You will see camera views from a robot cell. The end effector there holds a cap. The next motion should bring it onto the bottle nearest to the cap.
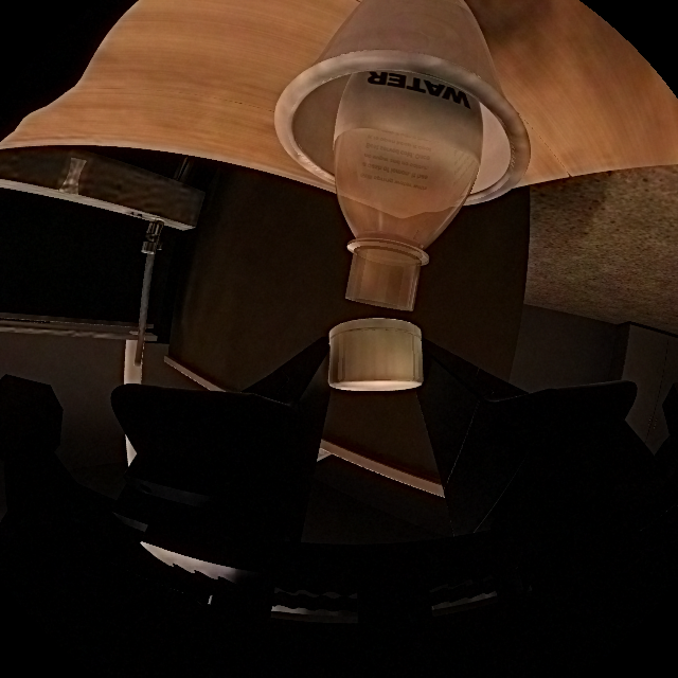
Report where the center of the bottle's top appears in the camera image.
(379, 304)
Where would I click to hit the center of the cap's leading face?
(375, 333)
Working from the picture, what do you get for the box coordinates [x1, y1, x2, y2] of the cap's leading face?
[329, 317, 420, 344]
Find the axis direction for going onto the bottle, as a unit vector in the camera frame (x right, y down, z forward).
[0.19, -0.98, -0.07]
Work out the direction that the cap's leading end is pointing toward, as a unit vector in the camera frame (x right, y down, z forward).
[0.02, -0.96, 0.27]
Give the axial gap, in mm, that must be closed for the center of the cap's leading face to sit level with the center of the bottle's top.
10 mm
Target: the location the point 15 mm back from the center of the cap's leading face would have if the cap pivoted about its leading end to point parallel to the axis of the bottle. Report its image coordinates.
(366, 374)
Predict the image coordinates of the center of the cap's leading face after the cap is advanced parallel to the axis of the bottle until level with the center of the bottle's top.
(380, 304)
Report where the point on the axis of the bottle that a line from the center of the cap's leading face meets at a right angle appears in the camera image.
(373, 333)
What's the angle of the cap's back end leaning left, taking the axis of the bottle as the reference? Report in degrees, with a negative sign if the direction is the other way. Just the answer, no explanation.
-12
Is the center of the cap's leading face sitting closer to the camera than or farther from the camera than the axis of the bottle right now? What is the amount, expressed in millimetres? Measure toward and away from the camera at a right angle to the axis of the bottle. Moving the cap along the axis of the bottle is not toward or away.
Unclear from this view: somewhere between 10 mm closer and 11 mm farther. I'd look again from closer, or from another side.
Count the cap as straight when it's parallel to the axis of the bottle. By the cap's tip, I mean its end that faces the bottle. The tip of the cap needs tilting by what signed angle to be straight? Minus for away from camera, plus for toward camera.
+19°
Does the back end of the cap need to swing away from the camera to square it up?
Yes
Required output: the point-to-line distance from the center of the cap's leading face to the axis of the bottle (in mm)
1 mm
